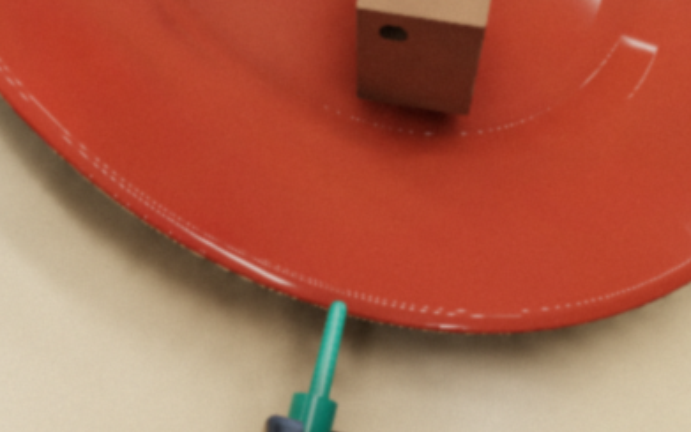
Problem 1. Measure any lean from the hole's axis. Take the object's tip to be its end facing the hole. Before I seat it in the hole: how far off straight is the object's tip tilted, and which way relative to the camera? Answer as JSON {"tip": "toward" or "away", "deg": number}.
{"tip": "toward", "deg": 2}

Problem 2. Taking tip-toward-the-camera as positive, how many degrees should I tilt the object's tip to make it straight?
-2 degrees

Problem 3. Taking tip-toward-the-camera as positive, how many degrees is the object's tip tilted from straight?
2 degrees

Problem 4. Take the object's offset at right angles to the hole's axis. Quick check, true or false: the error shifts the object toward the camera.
False

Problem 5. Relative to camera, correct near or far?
Near

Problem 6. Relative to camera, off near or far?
Far
